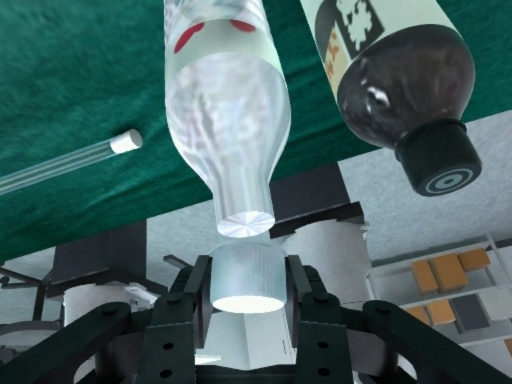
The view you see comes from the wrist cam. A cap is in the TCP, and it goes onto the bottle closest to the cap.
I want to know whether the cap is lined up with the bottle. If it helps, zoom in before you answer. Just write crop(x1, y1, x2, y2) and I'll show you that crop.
crop(190, 180, 340, 330)
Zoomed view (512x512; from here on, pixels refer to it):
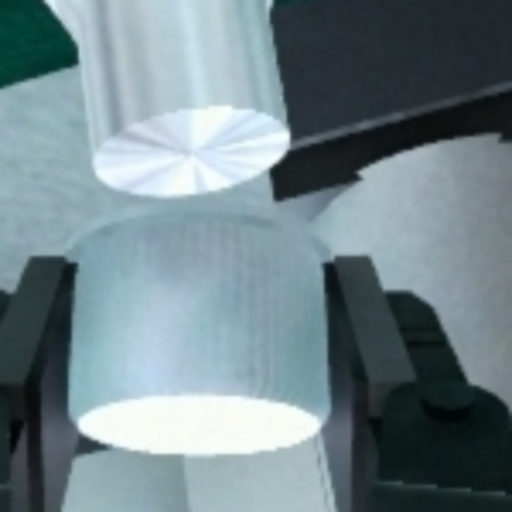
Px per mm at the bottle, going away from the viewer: 3.1

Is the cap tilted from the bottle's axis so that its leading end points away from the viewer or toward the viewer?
Away
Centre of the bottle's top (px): [192, 155]
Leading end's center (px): [200, 254]

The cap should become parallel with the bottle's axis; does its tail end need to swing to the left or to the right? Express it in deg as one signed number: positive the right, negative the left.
9

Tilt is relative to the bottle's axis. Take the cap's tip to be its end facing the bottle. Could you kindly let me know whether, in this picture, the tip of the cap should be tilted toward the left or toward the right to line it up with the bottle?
The tip should be tilted toward the left.

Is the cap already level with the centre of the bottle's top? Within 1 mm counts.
No

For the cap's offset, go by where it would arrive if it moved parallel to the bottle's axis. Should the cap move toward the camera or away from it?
toward
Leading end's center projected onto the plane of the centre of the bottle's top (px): [188, 172]
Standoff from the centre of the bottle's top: 11.6 mm
